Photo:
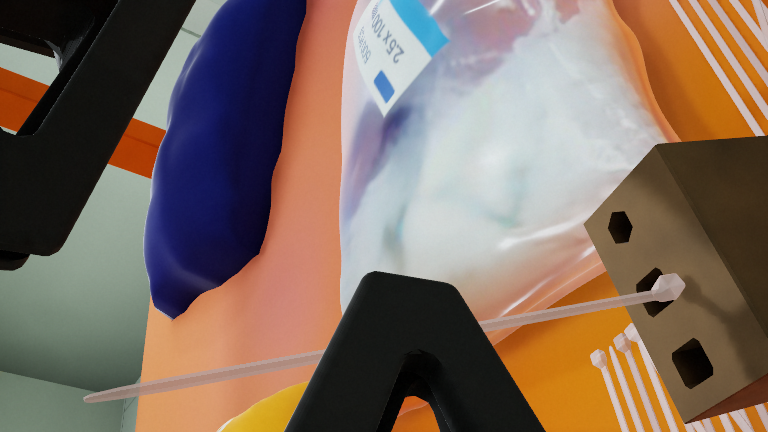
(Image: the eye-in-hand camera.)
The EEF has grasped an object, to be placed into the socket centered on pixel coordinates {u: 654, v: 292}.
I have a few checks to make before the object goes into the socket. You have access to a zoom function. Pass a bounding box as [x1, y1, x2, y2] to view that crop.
[518, 140, 768, 390]
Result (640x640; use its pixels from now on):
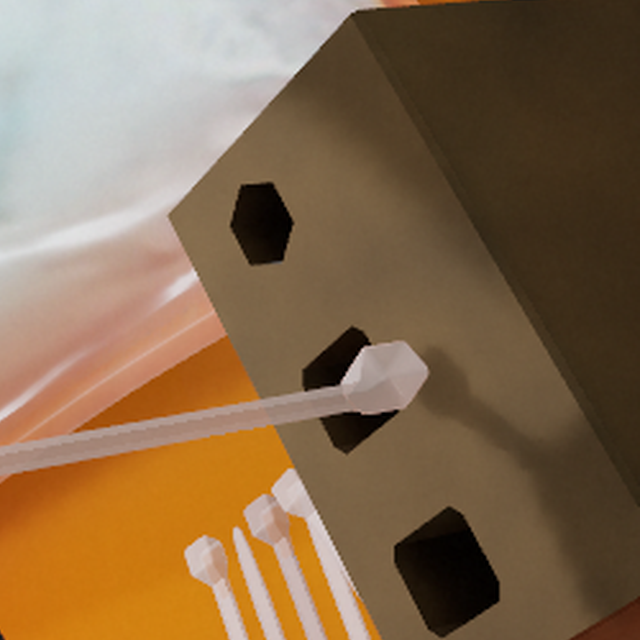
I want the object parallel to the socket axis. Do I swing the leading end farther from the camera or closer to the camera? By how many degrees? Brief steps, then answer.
If it were straight, the object would be seen about 46° from end-on
It's seen about 46° from end-on
Its tail end leans 46 - 46 = 0°
So: 0°
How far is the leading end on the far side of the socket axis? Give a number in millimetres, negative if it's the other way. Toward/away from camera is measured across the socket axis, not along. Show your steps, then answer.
Leading end at (408,373), socket at (349,390)
Gap along the axis ≈ 1.5 mm
Pushed straight in, it lands at (424,370)
Its miss has a component of 77.6 px closer to the camera
Scale that way ≈ 10.31 px/mm
Offset = 77.6 / 10.31 = 7.5 mm
So: -7.5
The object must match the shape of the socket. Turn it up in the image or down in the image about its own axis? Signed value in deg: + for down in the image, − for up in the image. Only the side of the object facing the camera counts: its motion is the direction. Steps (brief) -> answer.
Across its leading end, its midline runs from (394,357) to (422,390)
Matched to the socket, that would run from (397,353) to (419,393)
So it's rolled about 14° up in the image
So: 14
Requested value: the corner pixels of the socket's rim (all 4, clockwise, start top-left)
(296,375), (358,320), (405,407), (340,459)
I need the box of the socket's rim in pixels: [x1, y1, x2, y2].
[296, 320, 405, 459]
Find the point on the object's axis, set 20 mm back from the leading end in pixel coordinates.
(175,415)
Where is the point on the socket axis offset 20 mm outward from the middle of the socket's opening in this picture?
(123,430)
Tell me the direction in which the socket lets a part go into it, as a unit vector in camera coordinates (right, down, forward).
[0.90, -0.09, 0.42]
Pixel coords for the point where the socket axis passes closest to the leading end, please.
(333,393)
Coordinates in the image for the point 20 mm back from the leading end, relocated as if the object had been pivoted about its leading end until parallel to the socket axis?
(173,414)
